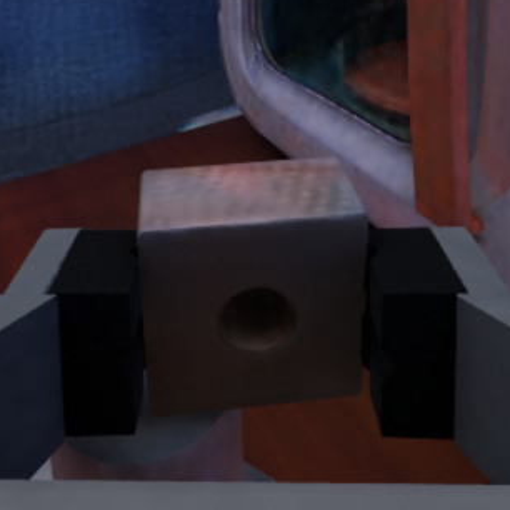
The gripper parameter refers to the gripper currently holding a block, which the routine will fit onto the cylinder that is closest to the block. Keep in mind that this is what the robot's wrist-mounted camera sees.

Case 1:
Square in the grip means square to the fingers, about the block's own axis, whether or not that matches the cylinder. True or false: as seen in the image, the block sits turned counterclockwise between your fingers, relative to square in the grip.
True

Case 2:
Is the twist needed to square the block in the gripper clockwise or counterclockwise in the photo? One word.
clockwise

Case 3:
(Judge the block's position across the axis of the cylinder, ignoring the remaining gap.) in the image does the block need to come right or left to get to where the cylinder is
left

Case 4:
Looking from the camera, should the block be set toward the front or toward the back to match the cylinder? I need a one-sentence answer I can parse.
It should be set toward the back.
